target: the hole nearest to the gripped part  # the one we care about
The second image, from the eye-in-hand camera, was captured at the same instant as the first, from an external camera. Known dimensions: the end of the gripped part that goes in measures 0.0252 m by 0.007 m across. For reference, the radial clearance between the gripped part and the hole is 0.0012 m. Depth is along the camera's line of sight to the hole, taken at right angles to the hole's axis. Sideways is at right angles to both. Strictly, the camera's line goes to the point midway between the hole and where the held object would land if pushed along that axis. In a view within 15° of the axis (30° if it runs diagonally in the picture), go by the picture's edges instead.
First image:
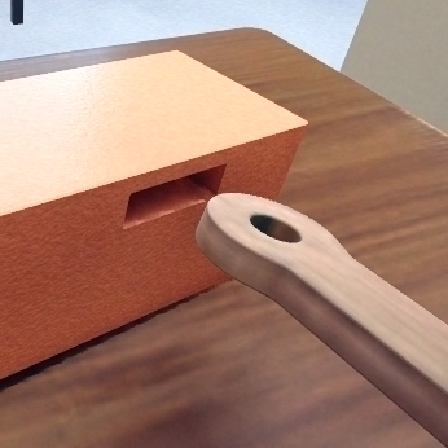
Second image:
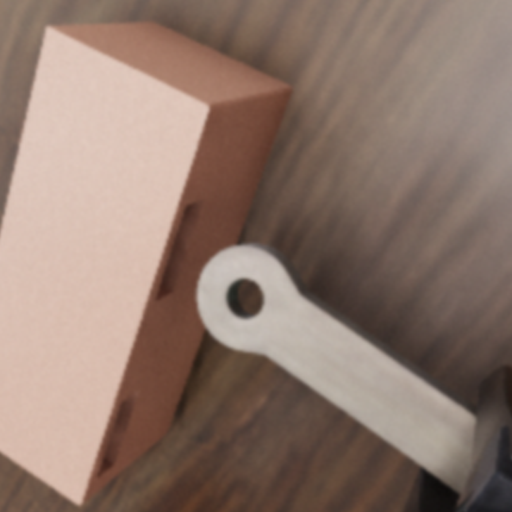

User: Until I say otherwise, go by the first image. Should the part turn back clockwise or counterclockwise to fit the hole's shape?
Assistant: counterclockwise

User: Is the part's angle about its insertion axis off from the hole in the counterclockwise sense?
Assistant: No.

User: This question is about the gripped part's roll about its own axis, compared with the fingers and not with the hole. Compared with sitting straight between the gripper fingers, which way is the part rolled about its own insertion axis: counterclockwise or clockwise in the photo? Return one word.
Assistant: clockwise

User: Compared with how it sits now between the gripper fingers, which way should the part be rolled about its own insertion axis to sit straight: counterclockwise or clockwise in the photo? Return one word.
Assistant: counterclockwise

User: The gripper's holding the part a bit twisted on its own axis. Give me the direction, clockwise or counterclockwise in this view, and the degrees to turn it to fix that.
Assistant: Counterclockwise, 12°

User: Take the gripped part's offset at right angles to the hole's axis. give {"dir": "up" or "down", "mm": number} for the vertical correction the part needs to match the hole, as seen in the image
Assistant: {"dir": "down", "mm": 4}

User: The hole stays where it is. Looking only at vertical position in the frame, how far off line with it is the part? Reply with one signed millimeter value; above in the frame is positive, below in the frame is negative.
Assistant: +4 mm

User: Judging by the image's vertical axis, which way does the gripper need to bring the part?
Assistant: Down

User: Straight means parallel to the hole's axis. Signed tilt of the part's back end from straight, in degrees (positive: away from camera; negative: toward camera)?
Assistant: -6°
